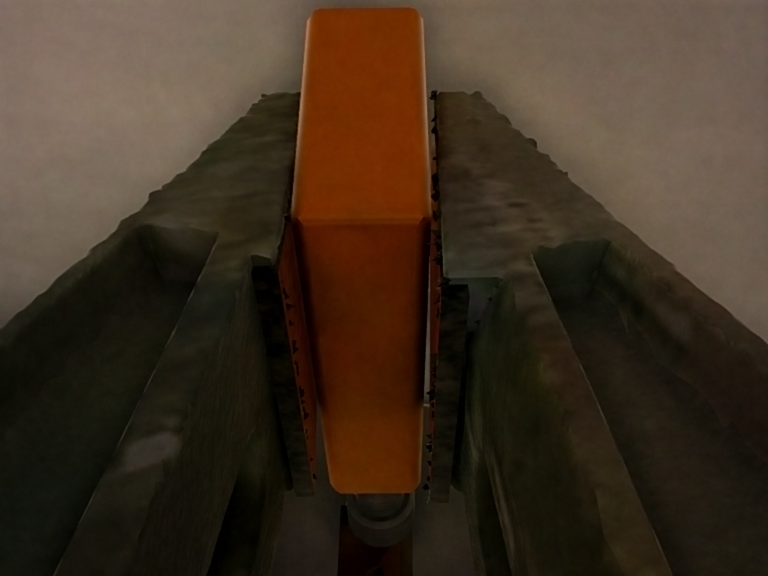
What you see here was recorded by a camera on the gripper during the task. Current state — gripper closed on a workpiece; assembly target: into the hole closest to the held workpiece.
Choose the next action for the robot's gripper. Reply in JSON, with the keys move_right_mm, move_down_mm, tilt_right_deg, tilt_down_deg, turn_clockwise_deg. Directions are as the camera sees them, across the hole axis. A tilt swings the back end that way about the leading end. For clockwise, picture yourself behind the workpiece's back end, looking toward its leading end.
{"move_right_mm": 0.5, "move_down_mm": 1.7, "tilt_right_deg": 15, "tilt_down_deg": -2, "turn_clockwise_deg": 0}
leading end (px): (381, 516)
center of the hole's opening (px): (376, 545)
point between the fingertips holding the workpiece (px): (368, 144)
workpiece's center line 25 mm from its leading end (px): (376, 417)
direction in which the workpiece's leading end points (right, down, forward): [0.01, 0.60, 0.80]
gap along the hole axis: 4 mm
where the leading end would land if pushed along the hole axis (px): (372, 531)
